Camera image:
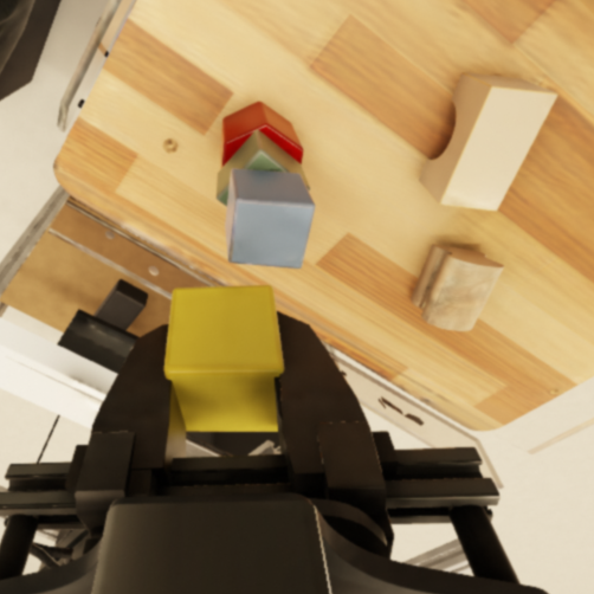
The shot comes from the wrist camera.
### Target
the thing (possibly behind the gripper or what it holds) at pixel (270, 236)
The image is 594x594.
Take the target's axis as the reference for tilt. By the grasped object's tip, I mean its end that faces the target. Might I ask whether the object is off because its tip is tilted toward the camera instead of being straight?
Yes
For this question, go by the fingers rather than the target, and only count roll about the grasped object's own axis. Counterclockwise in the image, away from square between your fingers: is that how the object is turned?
No
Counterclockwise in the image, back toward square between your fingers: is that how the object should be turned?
Yes
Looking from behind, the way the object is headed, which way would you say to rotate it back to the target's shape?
Clockwise.
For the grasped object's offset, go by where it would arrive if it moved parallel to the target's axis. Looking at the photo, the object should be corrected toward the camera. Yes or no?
Yes
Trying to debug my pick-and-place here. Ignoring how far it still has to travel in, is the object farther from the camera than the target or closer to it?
Farther
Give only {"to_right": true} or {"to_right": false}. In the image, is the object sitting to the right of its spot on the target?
{"to_right": false}
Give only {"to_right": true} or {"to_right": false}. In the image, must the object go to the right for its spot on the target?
{"to_right": true}
